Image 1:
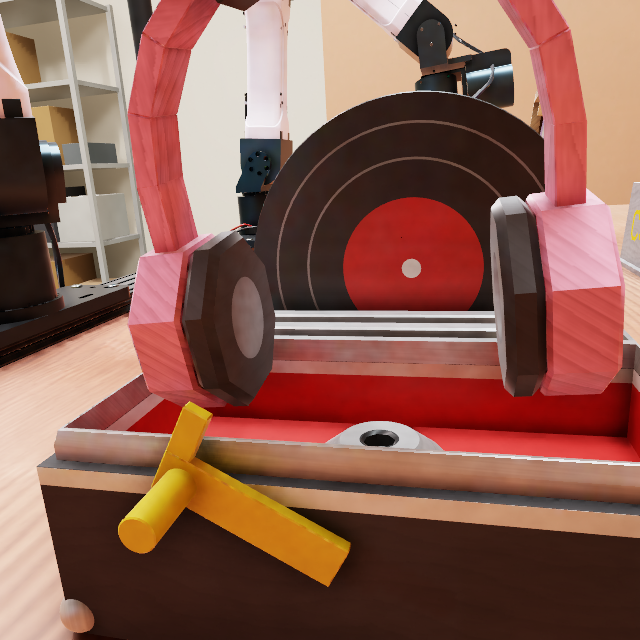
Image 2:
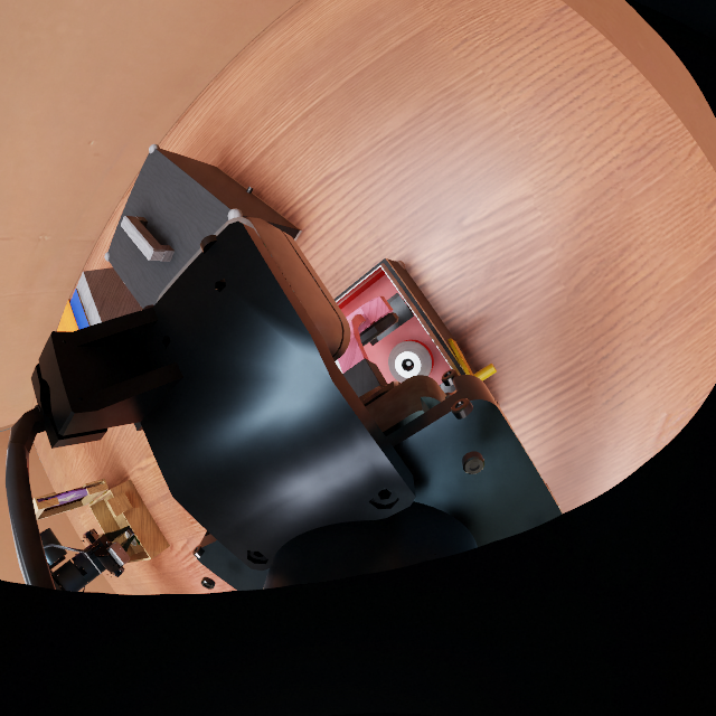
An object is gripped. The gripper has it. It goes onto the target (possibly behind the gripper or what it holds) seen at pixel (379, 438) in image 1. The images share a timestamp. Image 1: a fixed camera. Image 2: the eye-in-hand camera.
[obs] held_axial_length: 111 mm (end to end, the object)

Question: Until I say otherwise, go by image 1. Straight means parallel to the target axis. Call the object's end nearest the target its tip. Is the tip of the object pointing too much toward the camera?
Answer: No

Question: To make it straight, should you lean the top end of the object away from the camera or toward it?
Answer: away

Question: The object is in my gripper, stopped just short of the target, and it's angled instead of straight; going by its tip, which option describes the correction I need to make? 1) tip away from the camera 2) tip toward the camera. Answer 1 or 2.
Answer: 2

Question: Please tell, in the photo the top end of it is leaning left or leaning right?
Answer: left

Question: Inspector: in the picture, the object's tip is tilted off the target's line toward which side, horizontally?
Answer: Right

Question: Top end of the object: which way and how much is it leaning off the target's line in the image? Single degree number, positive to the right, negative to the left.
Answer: -6°
